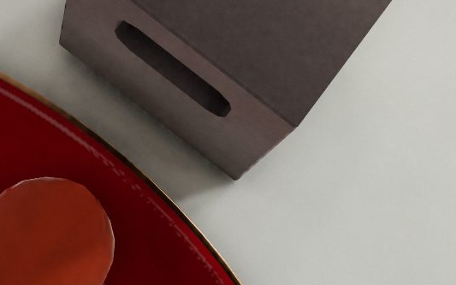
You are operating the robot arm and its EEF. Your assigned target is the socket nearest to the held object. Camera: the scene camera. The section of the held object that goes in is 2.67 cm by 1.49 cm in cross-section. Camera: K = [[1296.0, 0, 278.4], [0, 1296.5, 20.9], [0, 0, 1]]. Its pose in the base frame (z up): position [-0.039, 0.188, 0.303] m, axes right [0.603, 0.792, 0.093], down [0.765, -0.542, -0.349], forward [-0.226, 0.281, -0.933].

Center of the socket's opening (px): (172, 69)
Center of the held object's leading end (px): (83, 191)
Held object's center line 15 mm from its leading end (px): (40, 255)
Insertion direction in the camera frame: [0.58, -0.74, 0.34]
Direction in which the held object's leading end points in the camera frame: [0.52, -0.79, 0.32]
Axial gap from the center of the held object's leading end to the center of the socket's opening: 30.1 mm
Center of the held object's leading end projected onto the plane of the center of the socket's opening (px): (174, 78)

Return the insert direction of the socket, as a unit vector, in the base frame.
[-0.29, 0.96, 0.00]

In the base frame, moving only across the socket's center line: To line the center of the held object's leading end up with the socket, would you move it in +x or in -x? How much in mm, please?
-x, 0.6 mm

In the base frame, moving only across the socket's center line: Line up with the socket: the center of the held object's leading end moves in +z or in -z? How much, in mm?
+z, 4.5 mm

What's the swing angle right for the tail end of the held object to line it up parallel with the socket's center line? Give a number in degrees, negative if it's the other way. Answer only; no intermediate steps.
-4

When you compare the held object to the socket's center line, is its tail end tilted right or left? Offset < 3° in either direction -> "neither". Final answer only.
Right

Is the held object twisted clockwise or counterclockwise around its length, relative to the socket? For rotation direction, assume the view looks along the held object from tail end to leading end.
Counterclockwise

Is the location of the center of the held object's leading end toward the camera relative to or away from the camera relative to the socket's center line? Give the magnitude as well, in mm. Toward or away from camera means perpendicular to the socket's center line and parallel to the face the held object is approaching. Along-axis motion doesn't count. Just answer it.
Away, 4.3 mm

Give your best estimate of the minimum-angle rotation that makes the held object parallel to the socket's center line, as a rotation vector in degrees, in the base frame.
[-1, 0, -4]
